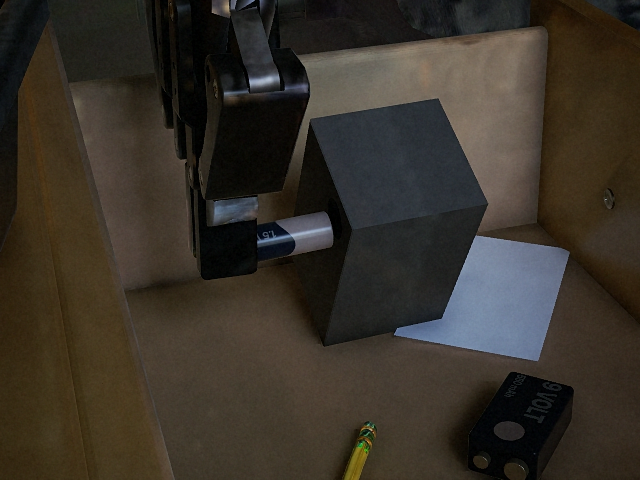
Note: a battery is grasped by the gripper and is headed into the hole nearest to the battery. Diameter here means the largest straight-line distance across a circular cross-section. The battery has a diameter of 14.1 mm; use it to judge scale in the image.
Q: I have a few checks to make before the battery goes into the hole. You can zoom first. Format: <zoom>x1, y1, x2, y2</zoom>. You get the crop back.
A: <zoom>240, 150, 370, 280</zoom>
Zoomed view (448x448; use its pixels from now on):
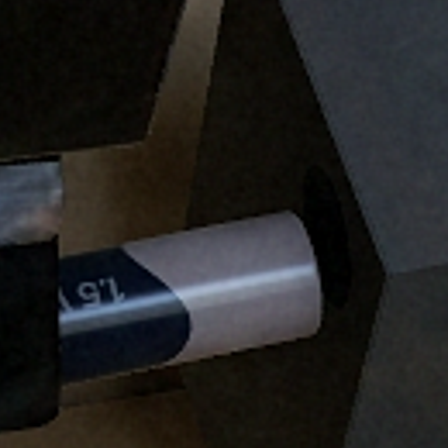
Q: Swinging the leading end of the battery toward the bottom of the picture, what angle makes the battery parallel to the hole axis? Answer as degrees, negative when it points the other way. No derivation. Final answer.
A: 1
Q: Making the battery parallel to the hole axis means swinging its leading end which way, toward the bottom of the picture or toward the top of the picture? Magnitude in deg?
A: Down, 1 degree
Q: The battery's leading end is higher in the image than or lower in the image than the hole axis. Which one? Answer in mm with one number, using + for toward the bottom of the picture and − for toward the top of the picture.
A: 3.5
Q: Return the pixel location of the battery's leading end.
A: [313, 270]
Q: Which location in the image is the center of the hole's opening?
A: [326, 236]
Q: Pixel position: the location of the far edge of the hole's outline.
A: [306, 240]
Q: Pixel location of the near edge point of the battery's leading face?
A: [329, 267]
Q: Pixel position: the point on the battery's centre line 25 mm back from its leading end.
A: [97, 314]
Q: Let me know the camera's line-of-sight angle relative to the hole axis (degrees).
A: 74 degrees
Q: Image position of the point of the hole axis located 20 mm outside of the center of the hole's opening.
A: [155, 268]
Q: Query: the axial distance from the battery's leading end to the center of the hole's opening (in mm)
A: 2.5 mm
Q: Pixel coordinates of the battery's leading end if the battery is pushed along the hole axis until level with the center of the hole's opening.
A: [334, 266]
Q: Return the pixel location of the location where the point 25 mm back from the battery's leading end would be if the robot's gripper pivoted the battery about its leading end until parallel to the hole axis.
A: [97, 311]
